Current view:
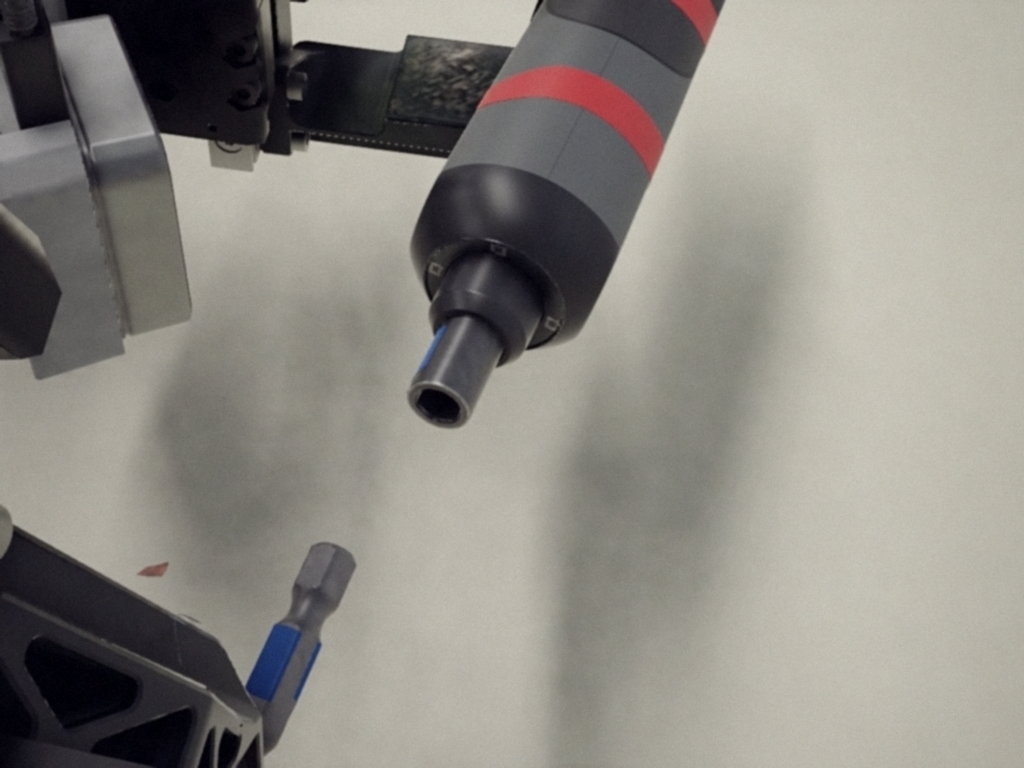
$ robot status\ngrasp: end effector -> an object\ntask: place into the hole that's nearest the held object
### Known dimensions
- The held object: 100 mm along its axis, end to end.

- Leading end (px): (335, 553)
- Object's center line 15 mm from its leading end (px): (289, 654)
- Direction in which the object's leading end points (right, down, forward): [0.30, -0.76, 0.58]
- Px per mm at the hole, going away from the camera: 4.0
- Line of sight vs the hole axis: 53°
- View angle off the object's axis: 64°
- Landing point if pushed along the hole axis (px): (427, 377)
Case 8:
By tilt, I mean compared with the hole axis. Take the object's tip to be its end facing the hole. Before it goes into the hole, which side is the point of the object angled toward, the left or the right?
It's angled toward the left.
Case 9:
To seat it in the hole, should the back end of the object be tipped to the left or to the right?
left
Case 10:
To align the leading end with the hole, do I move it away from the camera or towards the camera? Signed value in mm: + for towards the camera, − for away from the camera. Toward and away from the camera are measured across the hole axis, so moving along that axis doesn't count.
-5.1
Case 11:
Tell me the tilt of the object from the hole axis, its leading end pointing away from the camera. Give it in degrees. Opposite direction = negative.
-3
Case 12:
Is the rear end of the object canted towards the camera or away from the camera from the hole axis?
Away
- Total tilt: 4°
